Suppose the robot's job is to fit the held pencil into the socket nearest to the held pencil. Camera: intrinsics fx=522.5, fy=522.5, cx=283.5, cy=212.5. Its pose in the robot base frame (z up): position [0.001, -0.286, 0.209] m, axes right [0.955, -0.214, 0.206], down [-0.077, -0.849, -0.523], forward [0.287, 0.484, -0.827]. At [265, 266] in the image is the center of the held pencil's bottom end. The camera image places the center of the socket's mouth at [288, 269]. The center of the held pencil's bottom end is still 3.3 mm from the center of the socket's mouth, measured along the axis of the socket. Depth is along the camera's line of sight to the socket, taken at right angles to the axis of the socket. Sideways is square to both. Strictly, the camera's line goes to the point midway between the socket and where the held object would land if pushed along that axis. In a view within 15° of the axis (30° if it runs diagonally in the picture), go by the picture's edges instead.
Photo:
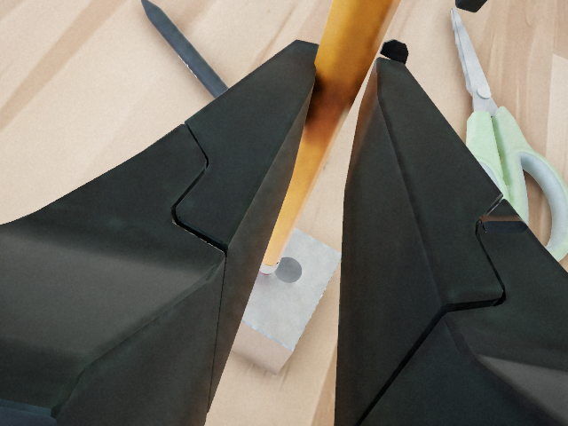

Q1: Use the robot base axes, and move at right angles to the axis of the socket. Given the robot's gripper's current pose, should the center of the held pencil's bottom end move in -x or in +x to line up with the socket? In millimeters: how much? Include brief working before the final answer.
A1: Move right ≈ 8.1 mm, along [0.83, -0.56, 0.00]
Move away from the camera ≈ 4.6 mm, along [0.56, 0.83, 0.00]
x: 8.1 × 0.83 + 4.6 × 0.56 = 9.3 mm
So: +x, 9.3 mm

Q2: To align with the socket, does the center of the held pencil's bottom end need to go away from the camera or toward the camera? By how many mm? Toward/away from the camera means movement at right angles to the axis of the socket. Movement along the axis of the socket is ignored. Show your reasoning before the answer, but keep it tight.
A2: Bottom at [265, 266], socket at [288, 269]
Gap along the axis ≈ 3.3 mm
Pushed straight in, it lands at [264, 270]
Its miss has a component of 10.6 px toward the camera
Scale that way ≈ 2.33 px/mm
Offset = 10.6 / 2.33 = 4.5 mm
So: Away, 4.5 mm

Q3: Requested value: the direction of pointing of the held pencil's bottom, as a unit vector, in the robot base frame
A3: [0.14, 0.21, -0.97]

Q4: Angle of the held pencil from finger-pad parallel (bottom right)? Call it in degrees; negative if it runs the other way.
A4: -1

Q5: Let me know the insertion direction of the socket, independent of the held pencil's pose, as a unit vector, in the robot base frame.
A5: [0.00, 0.00, -1.00]

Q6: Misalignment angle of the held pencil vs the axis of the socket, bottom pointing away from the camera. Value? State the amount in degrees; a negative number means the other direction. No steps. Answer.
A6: 15

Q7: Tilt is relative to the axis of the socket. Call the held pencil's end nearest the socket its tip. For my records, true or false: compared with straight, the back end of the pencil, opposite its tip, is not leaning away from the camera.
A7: True

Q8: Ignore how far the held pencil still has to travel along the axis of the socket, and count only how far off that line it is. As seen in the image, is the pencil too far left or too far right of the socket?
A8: Too far left

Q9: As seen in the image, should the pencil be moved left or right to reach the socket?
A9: Right
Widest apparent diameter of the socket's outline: 29 px
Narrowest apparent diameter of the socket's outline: 25 px
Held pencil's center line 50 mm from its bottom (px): [280, 228]
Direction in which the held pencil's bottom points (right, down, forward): [-0.11, 0.31, 0.94]
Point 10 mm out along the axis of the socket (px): [293, 257]
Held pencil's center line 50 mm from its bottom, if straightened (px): [296, 192]
